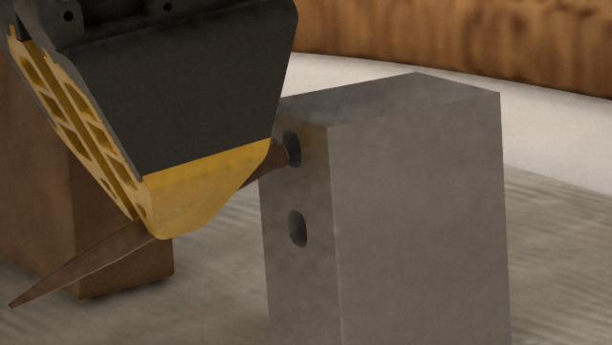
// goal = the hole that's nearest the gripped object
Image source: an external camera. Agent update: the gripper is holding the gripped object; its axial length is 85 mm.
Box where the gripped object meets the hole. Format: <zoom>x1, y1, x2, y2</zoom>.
<zoom>230, 90, 330, 190</zoom>
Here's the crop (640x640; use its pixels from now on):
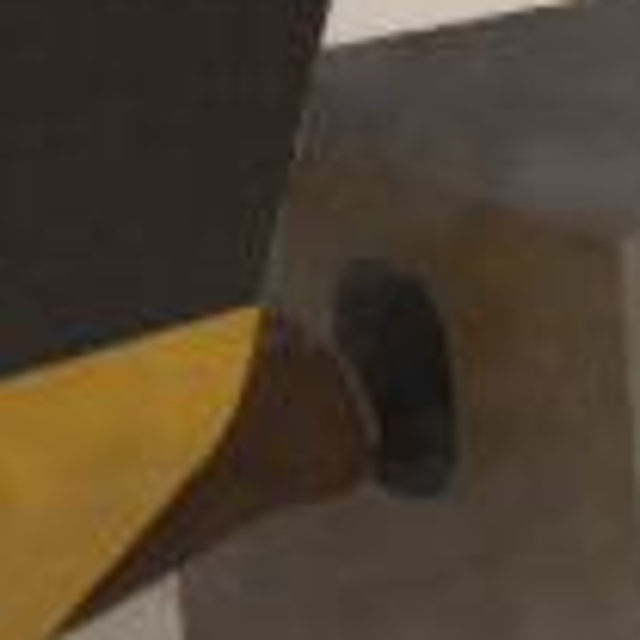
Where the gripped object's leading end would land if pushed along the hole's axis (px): (372, 376)
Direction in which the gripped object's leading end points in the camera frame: [0.82, -0.48, 0.32]
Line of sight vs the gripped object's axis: 71°
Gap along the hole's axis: 1.9 mm
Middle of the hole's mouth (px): (393, 379)
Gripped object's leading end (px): (332, 384)
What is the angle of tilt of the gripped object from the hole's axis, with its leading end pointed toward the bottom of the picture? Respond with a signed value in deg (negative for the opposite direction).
-17
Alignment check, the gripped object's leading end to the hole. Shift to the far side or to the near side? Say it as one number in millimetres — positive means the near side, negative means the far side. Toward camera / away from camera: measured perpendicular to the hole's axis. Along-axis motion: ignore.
1.8
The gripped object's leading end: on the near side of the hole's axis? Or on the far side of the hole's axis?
Far side
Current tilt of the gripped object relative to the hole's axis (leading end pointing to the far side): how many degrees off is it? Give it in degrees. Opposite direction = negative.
-8
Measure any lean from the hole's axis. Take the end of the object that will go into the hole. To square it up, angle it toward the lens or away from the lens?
Away from the lens
